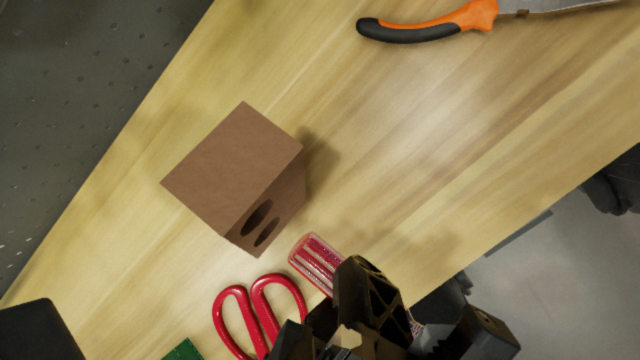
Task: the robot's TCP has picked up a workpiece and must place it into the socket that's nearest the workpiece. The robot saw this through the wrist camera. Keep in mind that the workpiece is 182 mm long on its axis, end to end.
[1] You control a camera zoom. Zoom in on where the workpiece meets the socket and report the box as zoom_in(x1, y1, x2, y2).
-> zoom_in(230, 160, 360, 290)
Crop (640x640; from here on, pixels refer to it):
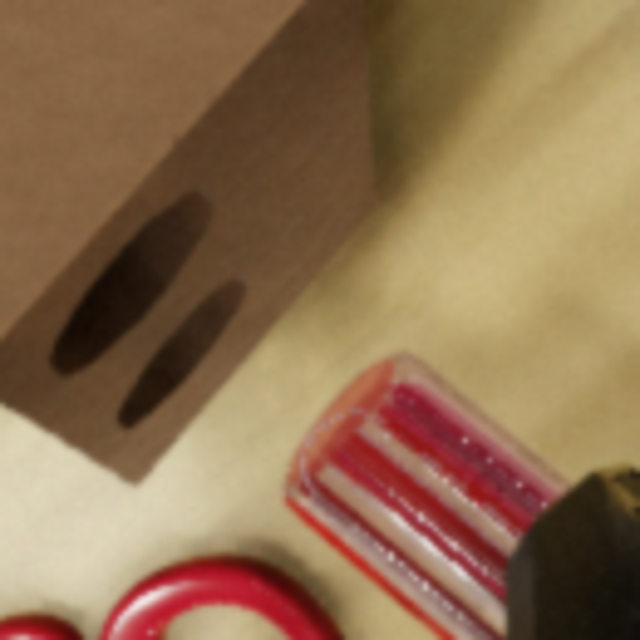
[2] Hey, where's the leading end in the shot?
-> [336, 418]
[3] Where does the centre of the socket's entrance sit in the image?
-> [135, 281]
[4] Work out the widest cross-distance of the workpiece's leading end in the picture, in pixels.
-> 193
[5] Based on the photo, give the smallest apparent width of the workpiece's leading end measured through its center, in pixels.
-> 44
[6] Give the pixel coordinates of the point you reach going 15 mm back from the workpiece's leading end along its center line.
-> [441, 504]
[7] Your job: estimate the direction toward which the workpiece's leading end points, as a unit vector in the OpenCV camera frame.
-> [-0.77, -0.56, 0.30]
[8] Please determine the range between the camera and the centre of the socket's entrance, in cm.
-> 18.7 cm
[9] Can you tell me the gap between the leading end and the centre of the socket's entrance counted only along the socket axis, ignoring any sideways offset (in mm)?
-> 27
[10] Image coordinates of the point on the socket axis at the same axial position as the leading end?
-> [321, 434]
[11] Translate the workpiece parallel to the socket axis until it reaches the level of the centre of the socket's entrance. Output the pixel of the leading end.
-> [153, 267]
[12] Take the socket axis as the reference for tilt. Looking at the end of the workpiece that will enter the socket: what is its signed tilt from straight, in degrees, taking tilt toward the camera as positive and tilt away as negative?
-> -7°
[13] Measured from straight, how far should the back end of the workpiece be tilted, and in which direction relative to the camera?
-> 7°, away from the camera
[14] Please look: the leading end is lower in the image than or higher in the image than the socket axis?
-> Higher
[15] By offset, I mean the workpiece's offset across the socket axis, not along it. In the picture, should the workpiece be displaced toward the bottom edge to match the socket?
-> Yes
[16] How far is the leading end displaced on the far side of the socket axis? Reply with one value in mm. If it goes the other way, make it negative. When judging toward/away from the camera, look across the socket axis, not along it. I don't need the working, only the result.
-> 2
